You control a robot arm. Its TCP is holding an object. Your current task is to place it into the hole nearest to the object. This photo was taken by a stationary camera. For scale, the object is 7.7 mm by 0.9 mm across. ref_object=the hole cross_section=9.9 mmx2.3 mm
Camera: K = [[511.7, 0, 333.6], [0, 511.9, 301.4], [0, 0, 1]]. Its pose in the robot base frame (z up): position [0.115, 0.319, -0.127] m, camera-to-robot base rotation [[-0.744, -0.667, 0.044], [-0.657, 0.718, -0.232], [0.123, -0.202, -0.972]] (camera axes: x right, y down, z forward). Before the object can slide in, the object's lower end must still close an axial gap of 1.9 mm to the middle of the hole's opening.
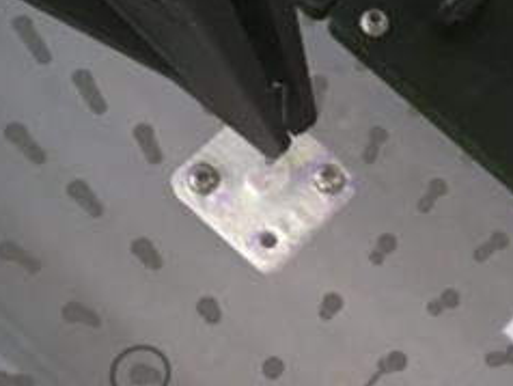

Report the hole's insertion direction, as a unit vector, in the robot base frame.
[0.00, 0.00, -1.00]
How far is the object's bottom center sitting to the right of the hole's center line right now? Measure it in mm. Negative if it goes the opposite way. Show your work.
Bottom at (275, 160), hole at (266, 170)
Gap along the axis ≈ 1.9 mm
Pushed straight in, it lands at (275, 163)
Its miss has a component of 9.4 px to the right
Scale that way ≈ 3.66 px/mm
Offset = 9.4 / 3.66 = 2.6 mm
=> 2.6
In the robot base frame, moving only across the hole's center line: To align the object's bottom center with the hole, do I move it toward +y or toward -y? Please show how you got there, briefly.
Move to the right ≈ -2.6 mm, along [-0.74, -0.68, 0.00]
Move further from the camera ≈ -2.0 mm, along [0.68, -0.74, 0.00]
y: -2.6 × -0.68 + -2.0 × -0.74 = 3.2 mm
=> +y
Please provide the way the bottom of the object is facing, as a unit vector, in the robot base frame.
[0.00, -0.01, -1.00]
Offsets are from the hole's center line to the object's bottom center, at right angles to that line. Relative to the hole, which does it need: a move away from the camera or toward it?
toward
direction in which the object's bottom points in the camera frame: [-0.11, 0.19, 0.98]
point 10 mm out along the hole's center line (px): (266, 152)
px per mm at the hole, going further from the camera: 3.4
